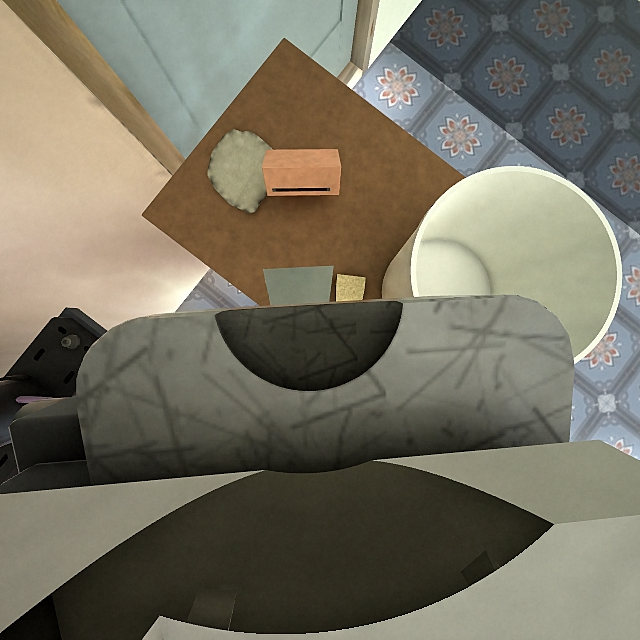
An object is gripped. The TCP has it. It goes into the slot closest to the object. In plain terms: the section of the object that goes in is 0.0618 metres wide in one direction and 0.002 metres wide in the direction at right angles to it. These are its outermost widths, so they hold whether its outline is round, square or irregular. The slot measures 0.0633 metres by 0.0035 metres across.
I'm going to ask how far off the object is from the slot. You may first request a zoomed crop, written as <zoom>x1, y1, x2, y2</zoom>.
<zoom>240, 130, 440, 330</zoom>
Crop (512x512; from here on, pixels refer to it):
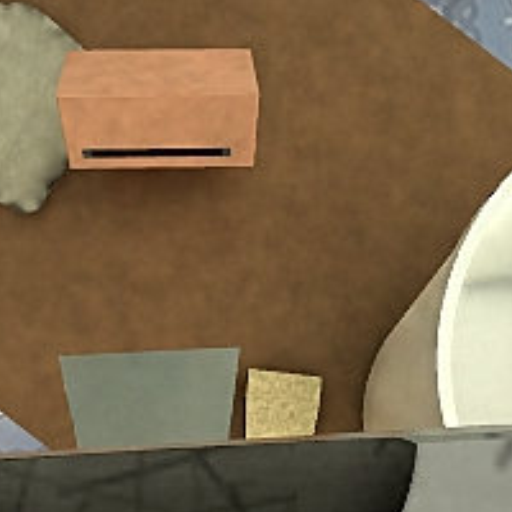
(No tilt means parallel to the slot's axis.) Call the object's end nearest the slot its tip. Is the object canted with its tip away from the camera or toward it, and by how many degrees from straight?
Tip toward the camera, 3°
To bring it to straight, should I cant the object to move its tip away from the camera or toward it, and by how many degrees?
Tip away from the camera, 3°
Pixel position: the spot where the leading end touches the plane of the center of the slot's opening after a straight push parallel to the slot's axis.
x=156, y=154
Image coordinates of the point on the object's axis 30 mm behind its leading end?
x=153, y=423
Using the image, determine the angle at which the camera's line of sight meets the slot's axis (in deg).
25°
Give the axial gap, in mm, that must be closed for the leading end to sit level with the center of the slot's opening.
Can't tell exactly from this far: about 118 to 150 mm. A closer look would help.
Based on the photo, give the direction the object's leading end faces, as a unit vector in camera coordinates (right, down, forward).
[-0.09, -0.87, 0.49]
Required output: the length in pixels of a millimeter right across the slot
2.1
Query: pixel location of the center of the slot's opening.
x=157, y=153
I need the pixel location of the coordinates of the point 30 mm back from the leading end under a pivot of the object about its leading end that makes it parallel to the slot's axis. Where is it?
x=147, y=420
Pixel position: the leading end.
x=150, y=352
